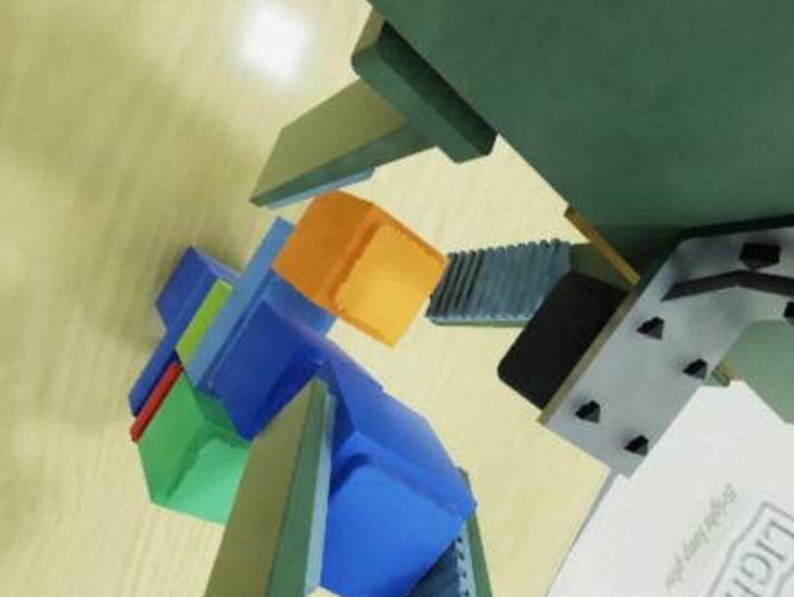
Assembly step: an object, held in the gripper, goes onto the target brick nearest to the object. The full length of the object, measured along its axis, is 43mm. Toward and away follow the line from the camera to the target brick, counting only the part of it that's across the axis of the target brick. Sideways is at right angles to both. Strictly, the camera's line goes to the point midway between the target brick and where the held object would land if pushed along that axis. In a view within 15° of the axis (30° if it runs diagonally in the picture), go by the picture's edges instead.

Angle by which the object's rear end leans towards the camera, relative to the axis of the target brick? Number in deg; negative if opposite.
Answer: 10

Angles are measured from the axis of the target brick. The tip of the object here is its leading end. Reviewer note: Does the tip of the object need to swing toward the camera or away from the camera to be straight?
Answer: The tip needs to swing 10° toward the camera.

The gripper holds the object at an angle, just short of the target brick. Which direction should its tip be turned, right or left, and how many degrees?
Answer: Left, 11 degrees

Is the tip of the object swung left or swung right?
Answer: It's swung right.

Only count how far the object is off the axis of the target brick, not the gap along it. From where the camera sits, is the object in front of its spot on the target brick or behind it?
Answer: in front

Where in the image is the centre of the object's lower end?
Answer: [342, 436]

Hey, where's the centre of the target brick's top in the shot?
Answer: [321, 418]

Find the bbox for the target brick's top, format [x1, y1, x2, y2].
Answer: [256, 358, 381, 472]

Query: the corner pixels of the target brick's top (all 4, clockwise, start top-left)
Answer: [310, 358], [381, 397], [330, 472], [256, 441]

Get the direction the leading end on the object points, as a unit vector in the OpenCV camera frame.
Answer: [-0.18, -0.34, 0.92]

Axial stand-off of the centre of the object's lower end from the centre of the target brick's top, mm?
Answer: 17 mm

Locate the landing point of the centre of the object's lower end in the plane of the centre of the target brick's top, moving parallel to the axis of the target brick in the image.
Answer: [317, 406]
